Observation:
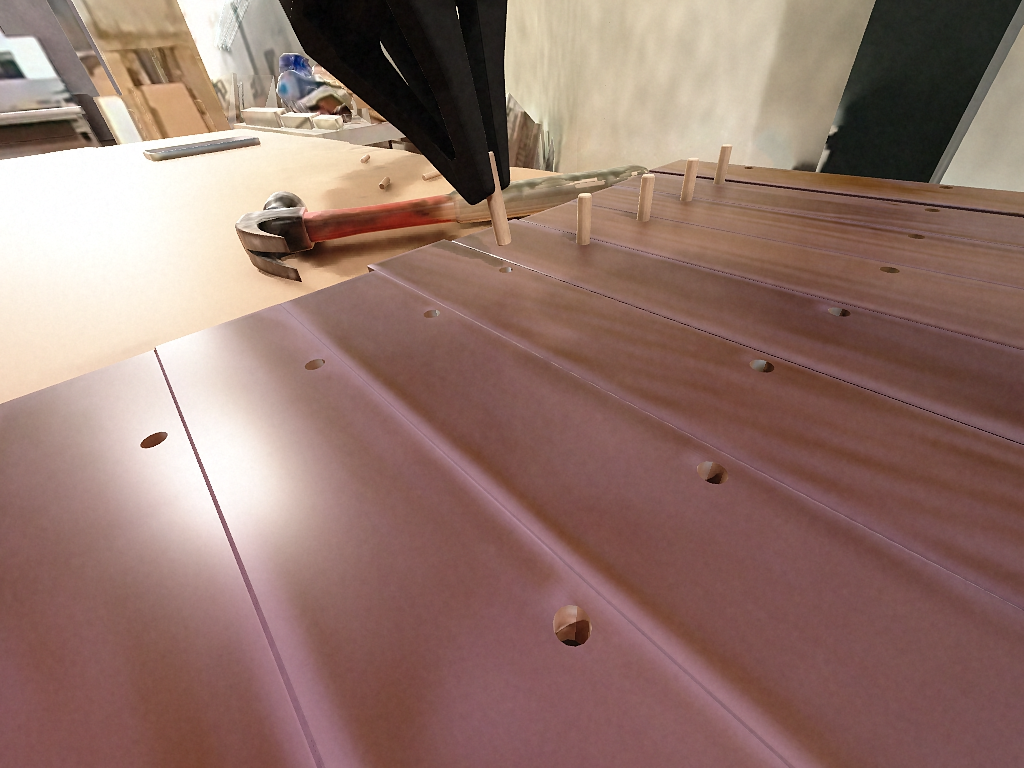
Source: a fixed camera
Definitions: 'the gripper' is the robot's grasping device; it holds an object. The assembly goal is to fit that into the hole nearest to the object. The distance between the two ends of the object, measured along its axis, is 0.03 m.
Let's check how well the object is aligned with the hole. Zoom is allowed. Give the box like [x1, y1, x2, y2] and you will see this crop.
[450, 160, 580, 290]
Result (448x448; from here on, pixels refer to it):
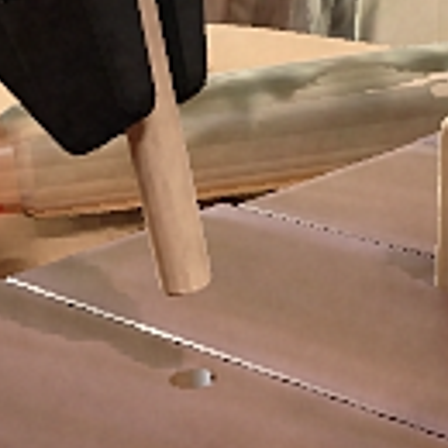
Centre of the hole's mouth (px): (192, 378)
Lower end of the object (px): (187, 288)
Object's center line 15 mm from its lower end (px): (156, 142)
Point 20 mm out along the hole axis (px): (177, 194)
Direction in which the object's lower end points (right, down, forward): [0.20, 0.79, 0.58]
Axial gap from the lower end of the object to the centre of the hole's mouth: 10.5 mm
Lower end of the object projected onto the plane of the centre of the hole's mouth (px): (194, 381)
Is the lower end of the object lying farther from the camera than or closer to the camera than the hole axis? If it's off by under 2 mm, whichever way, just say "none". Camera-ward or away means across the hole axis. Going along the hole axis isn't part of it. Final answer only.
none
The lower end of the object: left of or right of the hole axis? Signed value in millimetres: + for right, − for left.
0.2
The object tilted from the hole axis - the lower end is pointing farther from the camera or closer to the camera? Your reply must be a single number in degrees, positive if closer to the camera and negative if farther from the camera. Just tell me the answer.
2
